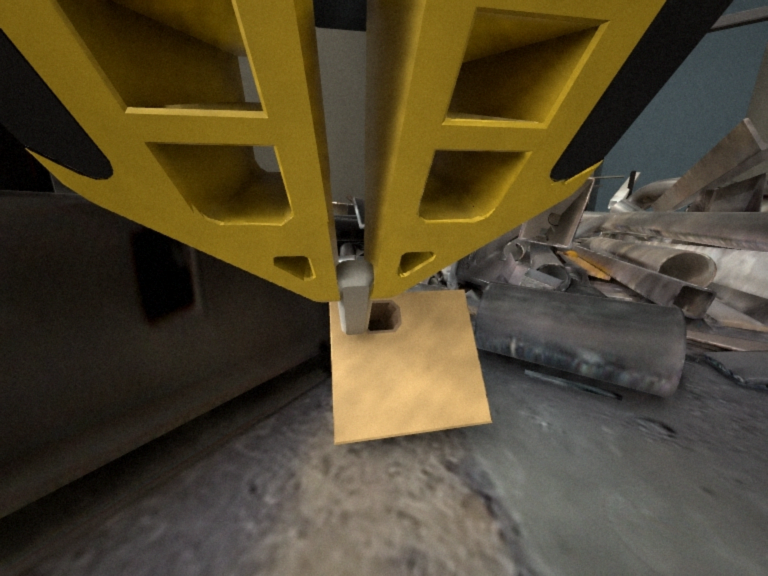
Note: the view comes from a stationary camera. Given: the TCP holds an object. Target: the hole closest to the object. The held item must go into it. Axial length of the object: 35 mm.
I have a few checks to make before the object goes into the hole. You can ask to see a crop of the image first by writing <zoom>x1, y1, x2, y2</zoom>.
<zoom>260, 240, 420, 400</zoom>
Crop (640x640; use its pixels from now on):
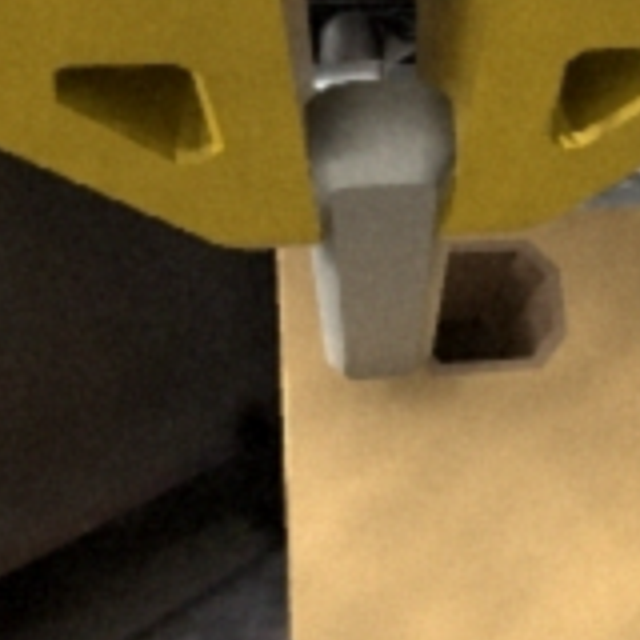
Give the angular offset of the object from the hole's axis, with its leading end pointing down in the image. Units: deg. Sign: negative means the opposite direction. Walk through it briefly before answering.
Leading end at x=378, y=347
30 mm back along its center line: x=379, y=167
If it were straight, that would be at x=417, y=205
The difference has a component of 36.5 px up in the image
At about 19.98 px/mm, that's 36.5 / 19.98 = 1.8 mm
Its rear end leans asin(1.8 / 30) = 3° that way, so its leading end points down in the image
Answer: 3
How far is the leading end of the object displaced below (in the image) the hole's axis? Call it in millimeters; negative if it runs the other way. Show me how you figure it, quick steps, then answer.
Leading end at x=378, y=347, hole at x=481, y=305
Gap along the axis ≈ 0.5 mm
Pushed straight in, it lands at x=377, y=348
Its miss has a component of 47.3 px down in the image
Scale that way ≈ 13.41 px/mm
Offset = 47.3 / 13.41 = 3.5 mm
Answer: 3.5
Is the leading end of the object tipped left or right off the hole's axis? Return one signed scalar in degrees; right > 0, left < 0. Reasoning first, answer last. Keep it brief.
Leading end at x=378, y=347
30 mm back along its center line: x=379, y=167
If it were straight, that would be at x=417, y=205
The difference has a component of 38.2 px left
At about 21.45 px/mm, that's 38.2 / 21.45 = 1.8 mm
Its rear end leans asin(1.8 / 30) = 3° that way, so its leading end points right
Answer: 3
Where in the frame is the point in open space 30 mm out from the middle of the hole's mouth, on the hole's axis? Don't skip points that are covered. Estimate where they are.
x=571, y=149
